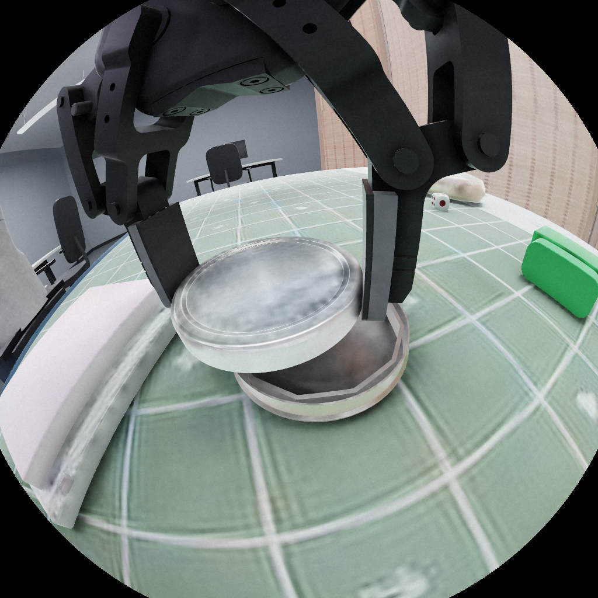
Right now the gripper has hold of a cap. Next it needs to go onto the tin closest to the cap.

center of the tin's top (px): (316, 321)
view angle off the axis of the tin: 47.7°
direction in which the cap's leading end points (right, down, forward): [0.11, 0.79, 0.60]
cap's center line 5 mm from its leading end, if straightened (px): (263, 283)
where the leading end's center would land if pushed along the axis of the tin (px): (271, 312)
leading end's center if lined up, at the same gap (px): (314, 303)

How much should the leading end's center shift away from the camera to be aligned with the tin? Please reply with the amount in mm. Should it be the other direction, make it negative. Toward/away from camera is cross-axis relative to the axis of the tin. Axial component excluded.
-9.7

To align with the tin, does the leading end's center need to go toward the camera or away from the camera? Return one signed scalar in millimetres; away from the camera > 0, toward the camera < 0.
-9.7
